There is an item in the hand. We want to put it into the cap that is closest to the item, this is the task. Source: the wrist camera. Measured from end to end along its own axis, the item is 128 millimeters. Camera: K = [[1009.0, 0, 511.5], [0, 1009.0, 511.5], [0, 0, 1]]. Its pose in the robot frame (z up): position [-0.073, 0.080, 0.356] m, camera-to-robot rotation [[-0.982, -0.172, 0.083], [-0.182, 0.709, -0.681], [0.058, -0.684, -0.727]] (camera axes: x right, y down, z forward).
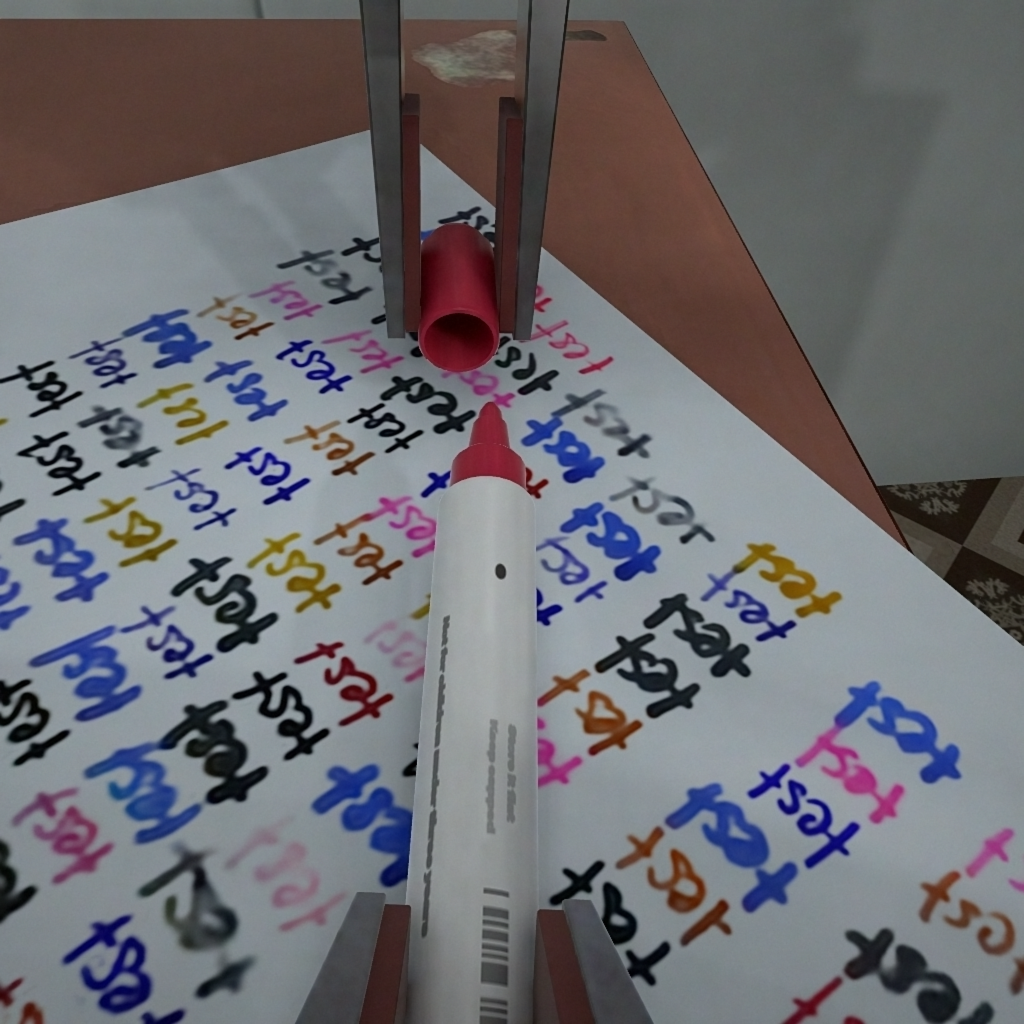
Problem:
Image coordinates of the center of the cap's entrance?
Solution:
x=459, y=341

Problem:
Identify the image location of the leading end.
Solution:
x=490, y=403

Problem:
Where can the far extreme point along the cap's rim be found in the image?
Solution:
x=460, y=369

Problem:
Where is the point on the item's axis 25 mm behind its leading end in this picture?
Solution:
x=487, y=500

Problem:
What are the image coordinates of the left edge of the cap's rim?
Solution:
x=424, y=343

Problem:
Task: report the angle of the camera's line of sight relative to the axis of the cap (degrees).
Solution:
38°

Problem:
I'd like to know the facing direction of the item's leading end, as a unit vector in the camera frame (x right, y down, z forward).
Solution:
[0.01, -0.74, 0.67]

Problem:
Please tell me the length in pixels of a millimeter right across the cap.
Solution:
5.0

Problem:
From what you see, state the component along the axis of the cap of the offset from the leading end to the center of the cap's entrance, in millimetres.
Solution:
19 mm

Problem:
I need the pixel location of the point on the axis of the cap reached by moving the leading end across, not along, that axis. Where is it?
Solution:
x=461, y=405

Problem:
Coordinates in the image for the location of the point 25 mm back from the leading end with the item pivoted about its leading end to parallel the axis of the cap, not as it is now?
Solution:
x=497, y=500

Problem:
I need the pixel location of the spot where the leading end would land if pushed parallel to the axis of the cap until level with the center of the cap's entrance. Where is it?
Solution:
x=486, y=339

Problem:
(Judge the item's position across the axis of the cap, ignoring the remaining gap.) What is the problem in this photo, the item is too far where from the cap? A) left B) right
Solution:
B

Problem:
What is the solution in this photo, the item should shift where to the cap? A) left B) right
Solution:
A

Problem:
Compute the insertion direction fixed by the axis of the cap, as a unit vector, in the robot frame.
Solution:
[0.24, -0.97, 0.01]

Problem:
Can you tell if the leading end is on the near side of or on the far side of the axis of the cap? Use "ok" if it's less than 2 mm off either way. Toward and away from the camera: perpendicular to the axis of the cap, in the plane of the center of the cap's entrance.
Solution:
ok

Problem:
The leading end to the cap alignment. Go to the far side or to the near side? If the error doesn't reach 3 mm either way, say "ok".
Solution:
ok

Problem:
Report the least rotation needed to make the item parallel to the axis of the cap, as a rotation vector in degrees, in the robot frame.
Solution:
[0, 0, 4]

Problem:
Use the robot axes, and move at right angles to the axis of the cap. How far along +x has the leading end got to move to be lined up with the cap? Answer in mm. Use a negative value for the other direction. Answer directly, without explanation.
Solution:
5

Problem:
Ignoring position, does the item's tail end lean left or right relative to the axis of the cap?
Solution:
left

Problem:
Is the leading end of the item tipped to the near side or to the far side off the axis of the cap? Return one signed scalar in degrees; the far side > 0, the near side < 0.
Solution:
0

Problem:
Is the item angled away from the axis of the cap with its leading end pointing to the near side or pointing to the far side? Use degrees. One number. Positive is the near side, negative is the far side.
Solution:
0
